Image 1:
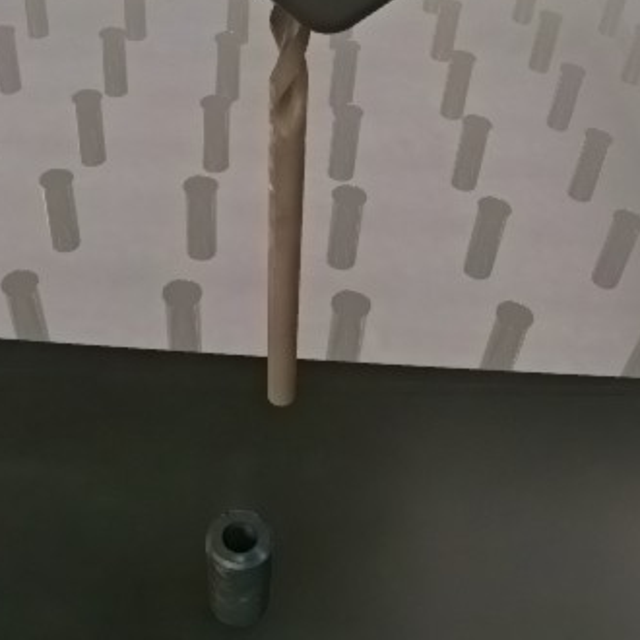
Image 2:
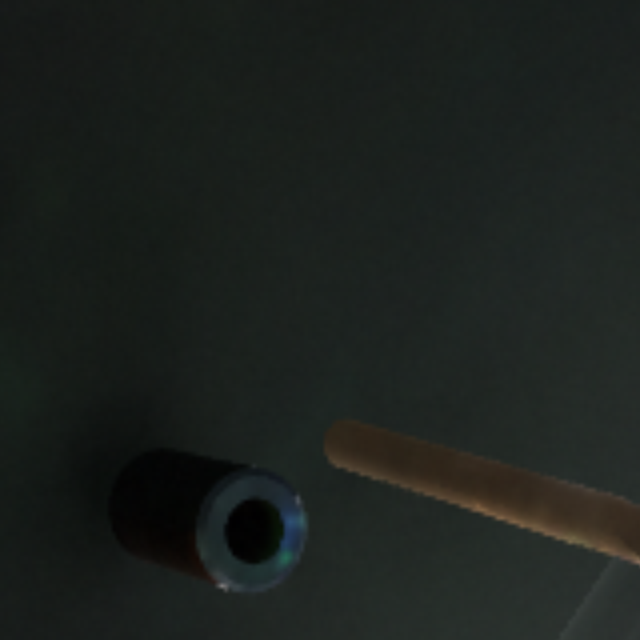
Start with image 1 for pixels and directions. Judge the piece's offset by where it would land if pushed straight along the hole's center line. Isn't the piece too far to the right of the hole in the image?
Yes
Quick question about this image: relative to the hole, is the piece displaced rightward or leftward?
It's displaced rightward.
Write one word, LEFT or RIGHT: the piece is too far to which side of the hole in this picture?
RIGHT
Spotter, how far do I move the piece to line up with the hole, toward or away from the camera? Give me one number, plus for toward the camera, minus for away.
+5.1 mm
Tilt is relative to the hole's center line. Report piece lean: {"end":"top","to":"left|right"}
{"end":"top","to":"left"}
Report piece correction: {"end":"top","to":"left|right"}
{"end":"top","to":"right"}
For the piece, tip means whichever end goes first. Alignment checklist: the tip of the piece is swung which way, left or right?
right
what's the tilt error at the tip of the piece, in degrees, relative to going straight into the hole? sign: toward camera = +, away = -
-2°
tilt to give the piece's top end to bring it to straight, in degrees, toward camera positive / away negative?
-2°
